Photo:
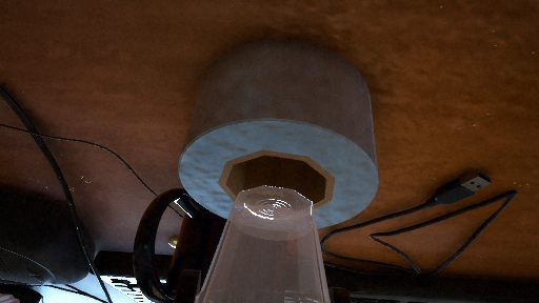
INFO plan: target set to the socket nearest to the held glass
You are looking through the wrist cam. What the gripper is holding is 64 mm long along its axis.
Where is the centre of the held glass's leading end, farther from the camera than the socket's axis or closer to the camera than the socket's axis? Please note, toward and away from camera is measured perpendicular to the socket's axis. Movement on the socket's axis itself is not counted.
Closer

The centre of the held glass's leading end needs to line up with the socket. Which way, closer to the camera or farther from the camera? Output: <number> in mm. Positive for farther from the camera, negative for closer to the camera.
12

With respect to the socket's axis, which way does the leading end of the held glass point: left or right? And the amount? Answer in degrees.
0°

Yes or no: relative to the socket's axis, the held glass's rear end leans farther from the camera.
Yes

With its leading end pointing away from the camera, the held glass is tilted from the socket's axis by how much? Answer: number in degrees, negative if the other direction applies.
-2

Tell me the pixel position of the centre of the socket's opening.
x=276, y=186

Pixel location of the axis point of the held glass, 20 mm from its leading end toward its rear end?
x=269, y=251

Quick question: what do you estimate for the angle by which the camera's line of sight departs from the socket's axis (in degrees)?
57

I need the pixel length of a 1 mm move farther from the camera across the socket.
1.2

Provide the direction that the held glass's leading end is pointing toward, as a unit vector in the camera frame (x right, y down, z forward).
[0.09, -0.81, 0.58]

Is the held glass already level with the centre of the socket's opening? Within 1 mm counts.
No

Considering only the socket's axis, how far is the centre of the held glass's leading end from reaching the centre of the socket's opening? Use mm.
17 mm

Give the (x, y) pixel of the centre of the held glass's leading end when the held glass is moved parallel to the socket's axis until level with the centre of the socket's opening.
x=276, y=171

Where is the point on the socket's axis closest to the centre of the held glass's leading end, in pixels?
x=273, y=219
